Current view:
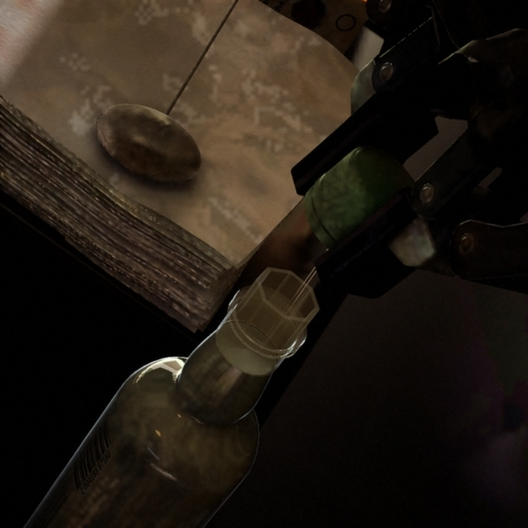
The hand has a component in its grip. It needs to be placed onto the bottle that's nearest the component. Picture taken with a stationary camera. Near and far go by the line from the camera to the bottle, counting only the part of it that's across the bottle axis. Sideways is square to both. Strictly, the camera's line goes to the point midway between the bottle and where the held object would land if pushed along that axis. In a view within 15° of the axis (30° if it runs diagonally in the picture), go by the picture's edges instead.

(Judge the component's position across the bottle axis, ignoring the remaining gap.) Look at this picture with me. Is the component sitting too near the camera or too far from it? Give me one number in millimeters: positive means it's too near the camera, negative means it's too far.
+4 mm
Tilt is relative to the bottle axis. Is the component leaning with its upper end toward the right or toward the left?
Its upper end is leaning toward the right.
